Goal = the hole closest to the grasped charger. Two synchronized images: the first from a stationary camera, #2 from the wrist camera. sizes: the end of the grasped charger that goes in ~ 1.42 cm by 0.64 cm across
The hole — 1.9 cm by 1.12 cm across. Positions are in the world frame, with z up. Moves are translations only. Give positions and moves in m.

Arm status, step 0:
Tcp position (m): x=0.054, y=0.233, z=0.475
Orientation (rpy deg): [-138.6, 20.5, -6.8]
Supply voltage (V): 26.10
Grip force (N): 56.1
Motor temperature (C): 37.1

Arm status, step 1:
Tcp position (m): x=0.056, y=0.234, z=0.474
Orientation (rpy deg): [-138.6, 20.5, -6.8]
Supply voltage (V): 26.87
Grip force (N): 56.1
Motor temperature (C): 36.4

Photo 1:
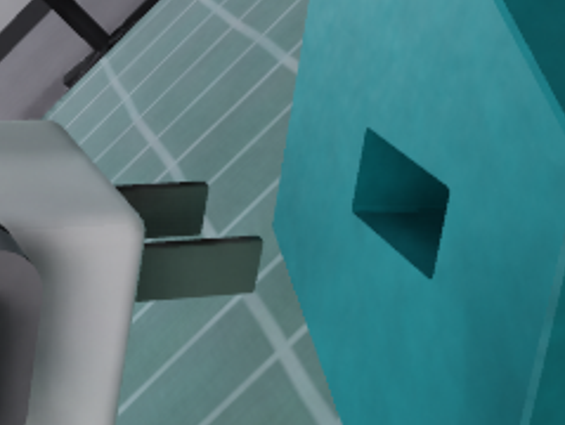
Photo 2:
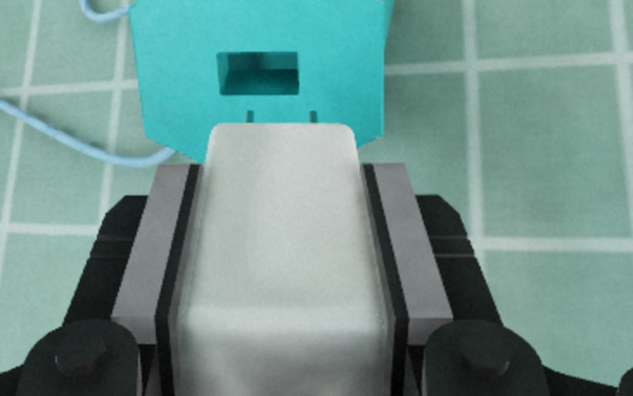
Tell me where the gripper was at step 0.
x=0.054, y=0.233, z=0.475
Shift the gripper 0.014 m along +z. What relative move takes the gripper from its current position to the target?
x=0.000, y=0.000, z=0.014
